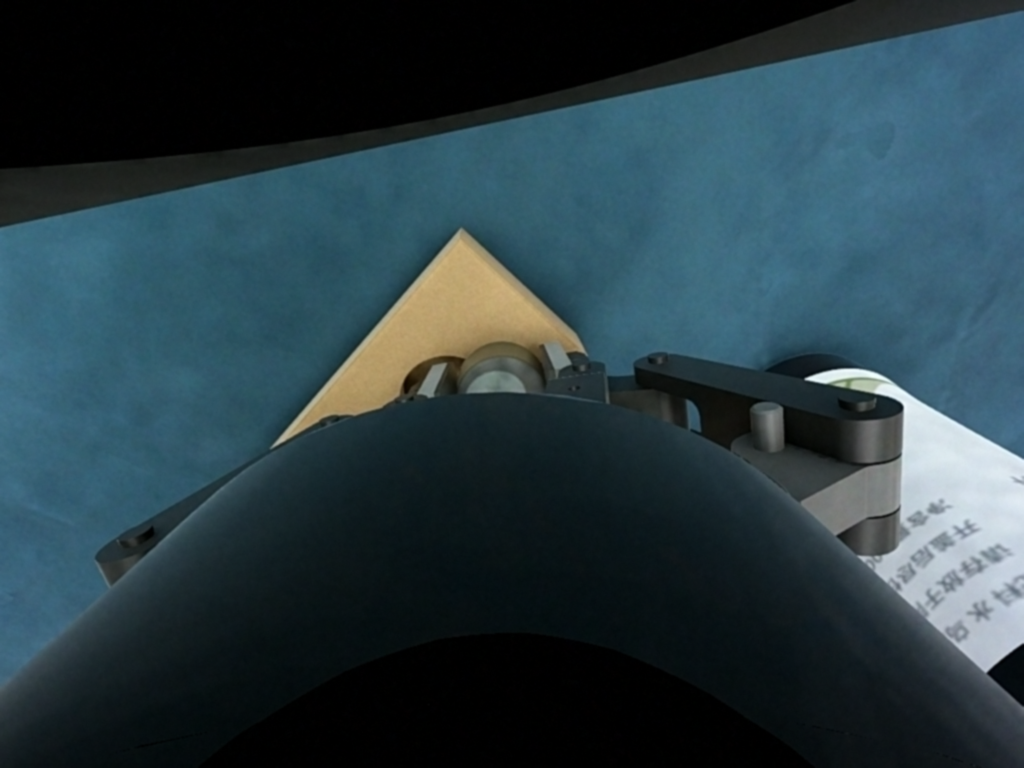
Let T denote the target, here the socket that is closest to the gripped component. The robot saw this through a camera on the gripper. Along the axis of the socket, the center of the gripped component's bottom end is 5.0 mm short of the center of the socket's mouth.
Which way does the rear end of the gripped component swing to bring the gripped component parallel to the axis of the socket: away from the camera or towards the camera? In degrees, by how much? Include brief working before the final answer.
If it were straight, the gripped component would be seen about 26° from end-on
It's seen about 17° from end-on
Its rear end leans 26 - 17 = 9° towards the camera, so its leading end points away from the camera
So: 9° away
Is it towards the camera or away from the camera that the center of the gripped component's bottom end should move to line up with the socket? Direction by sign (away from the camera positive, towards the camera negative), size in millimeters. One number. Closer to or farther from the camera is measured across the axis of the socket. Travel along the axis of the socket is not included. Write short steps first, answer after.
Leading end at (502, 384), socket at (448, 400)
Gap along the axis ≈ 5.0 mm
Pushed straight in, it lands at (501, 378)
Its miss has a component of 22.4 px towards the camera
Scale that way ≈ 2.52 px/mm
Offset = 22.4 / 2.52 = 8.9 mm
So: 8.9
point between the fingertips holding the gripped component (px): (501, 386)
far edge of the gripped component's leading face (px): (500, 426)
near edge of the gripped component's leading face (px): (503, 341)
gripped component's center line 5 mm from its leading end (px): (502, 389)
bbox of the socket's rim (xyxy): [399, 355, 497, 442]
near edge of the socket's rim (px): (447, 355)
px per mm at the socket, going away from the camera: 2.5
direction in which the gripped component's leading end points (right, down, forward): [-0.03, -0.30, 0.95]
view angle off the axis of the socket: 27°
